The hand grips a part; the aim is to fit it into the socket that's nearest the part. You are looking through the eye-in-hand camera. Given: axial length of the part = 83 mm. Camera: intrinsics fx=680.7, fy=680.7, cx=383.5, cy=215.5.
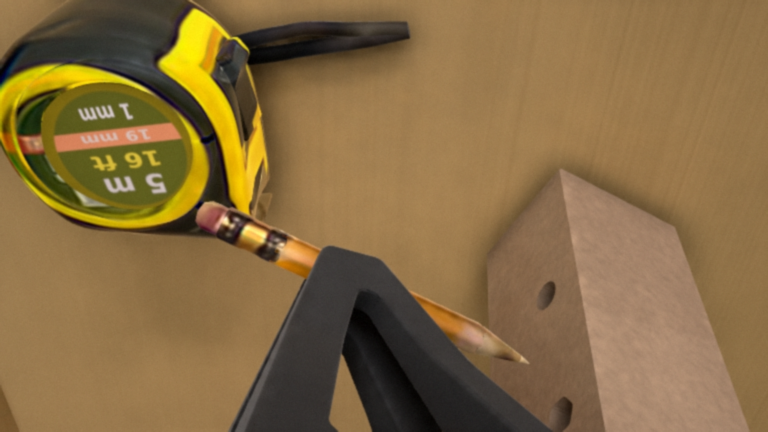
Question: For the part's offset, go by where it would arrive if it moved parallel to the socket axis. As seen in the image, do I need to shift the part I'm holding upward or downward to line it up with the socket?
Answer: downward
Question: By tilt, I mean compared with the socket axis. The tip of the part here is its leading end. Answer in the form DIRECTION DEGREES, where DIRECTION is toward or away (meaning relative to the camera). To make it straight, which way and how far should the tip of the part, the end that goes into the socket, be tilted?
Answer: away 2
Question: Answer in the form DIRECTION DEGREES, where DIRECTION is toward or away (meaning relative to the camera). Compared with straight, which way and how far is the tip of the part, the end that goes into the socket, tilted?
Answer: toward 2
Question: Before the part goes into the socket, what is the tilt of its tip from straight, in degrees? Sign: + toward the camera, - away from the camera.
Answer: +2°
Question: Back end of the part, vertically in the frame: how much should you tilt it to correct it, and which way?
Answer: 2°, down
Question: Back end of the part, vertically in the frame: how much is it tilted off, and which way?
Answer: 2°, up
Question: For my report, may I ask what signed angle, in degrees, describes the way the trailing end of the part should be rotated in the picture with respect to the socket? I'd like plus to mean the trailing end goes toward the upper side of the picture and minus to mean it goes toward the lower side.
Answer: -2°
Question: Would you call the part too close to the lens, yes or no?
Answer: No
